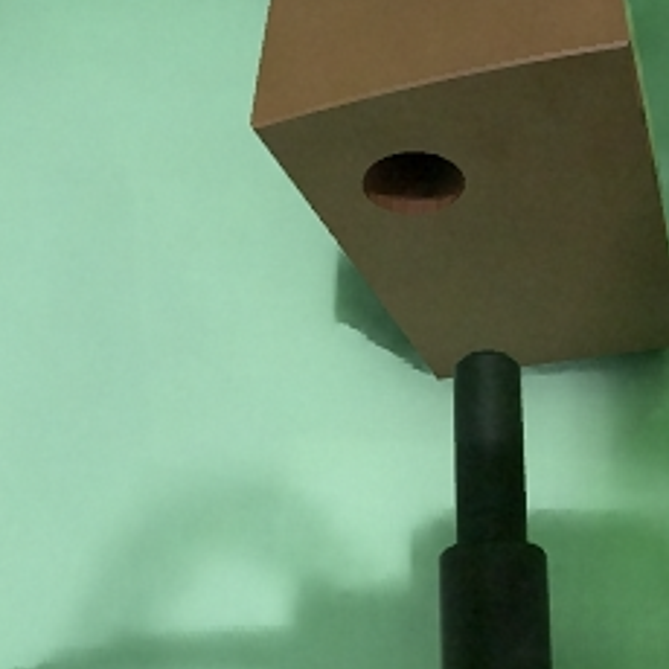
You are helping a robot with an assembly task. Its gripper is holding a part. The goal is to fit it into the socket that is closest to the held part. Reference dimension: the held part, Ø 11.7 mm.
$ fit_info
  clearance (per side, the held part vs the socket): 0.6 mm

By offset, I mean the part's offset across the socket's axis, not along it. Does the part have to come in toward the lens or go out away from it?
in

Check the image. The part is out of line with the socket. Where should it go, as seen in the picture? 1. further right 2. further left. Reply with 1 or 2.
2
